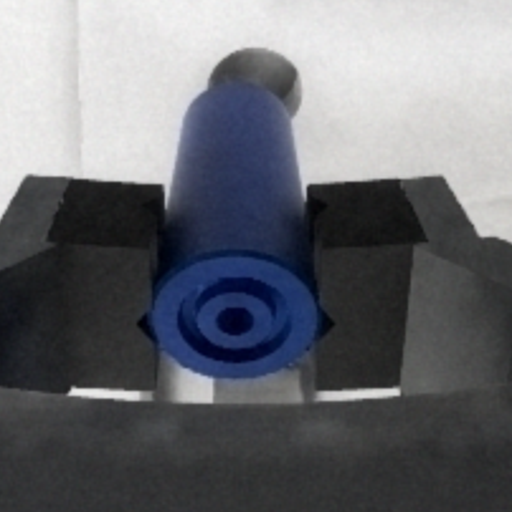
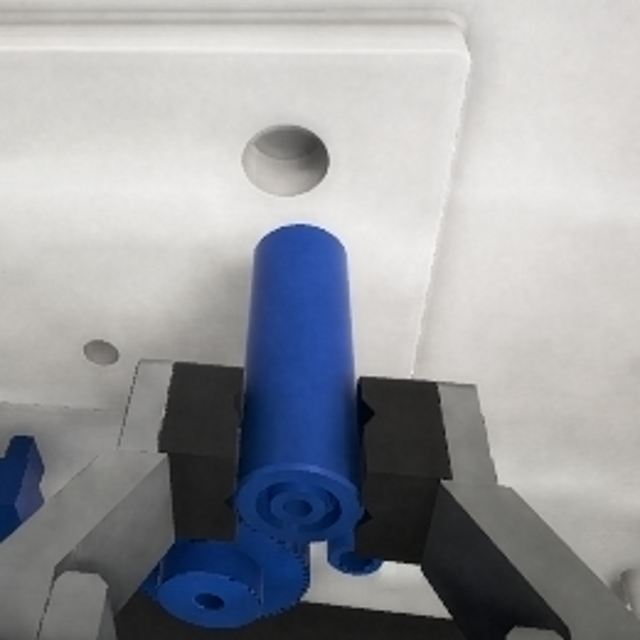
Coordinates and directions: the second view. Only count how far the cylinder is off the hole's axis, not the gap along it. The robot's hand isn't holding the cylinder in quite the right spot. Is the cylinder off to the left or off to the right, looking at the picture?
It's off to the right.
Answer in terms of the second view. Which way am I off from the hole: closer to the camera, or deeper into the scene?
Deeper into the scene.
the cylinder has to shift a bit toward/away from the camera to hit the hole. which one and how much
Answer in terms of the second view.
toward, 2.7 mm
